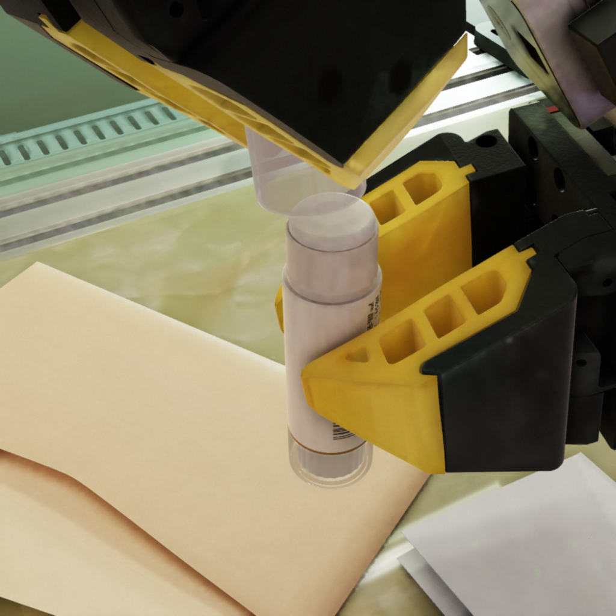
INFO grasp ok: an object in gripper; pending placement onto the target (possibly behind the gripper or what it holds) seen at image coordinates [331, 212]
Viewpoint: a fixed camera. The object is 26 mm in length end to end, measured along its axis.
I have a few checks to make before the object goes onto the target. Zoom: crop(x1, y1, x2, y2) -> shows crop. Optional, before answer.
crop(220, 60, 440, 280)
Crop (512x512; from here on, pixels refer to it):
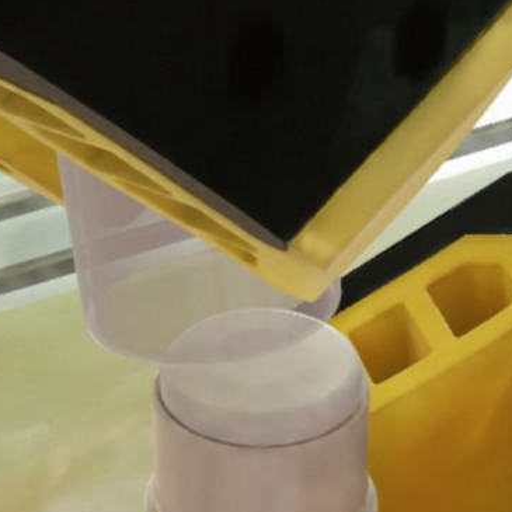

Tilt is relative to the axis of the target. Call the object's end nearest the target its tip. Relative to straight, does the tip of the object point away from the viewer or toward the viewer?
toward

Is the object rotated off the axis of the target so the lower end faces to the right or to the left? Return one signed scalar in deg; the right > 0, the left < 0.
4.8

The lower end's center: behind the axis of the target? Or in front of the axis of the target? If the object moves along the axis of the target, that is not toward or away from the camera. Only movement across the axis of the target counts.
in front

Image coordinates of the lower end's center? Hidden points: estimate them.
x=212, y=306

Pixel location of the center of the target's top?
x=259, y=355

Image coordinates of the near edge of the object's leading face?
x=211, y=368

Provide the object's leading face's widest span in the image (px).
258 px

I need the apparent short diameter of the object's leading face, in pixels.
118 px

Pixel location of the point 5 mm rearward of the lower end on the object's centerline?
x=207, y=260

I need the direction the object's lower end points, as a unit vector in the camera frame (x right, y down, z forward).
[0.11, 0.82, 0.56]

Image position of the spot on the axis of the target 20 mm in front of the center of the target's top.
x=258, y=182

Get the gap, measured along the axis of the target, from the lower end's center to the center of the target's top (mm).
8.3 mm

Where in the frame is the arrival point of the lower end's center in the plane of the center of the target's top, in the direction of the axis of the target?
x=214, y=375

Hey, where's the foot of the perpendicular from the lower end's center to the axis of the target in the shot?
x=259, y=285
